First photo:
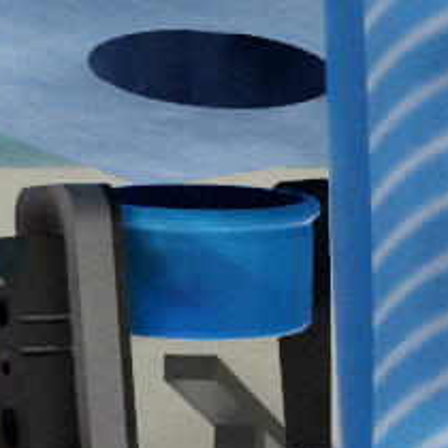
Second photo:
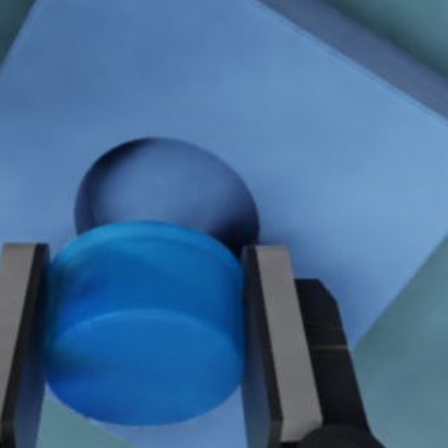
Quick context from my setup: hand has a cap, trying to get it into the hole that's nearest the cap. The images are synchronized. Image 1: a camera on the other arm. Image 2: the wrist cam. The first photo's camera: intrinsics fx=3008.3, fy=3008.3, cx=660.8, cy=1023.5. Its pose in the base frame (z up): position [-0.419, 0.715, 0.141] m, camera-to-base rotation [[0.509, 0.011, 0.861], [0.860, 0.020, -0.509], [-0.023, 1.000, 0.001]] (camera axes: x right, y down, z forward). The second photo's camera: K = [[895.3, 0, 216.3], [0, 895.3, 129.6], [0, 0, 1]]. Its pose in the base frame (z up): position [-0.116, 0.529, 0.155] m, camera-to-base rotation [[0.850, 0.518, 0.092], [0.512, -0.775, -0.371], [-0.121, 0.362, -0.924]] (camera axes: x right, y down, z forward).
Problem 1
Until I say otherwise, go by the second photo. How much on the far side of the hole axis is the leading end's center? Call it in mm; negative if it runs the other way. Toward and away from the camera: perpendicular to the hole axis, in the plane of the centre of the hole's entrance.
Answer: 2.8
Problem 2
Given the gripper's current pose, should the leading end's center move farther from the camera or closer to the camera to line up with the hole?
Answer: closer
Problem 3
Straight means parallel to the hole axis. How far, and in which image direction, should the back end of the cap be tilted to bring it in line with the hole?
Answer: 14.3° to the left
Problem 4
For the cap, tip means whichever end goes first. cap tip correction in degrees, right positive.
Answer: 14.3
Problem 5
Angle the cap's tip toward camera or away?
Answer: away
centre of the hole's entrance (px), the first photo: (213,70)
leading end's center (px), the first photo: (200,194)
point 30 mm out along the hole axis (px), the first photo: (208,291)
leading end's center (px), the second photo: (146,284)
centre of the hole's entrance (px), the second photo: (165,224)
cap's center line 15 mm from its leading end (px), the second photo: (144,361)
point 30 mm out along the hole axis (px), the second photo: (131,317)
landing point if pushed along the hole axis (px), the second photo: (163,238)
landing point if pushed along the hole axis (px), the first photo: (203,75)
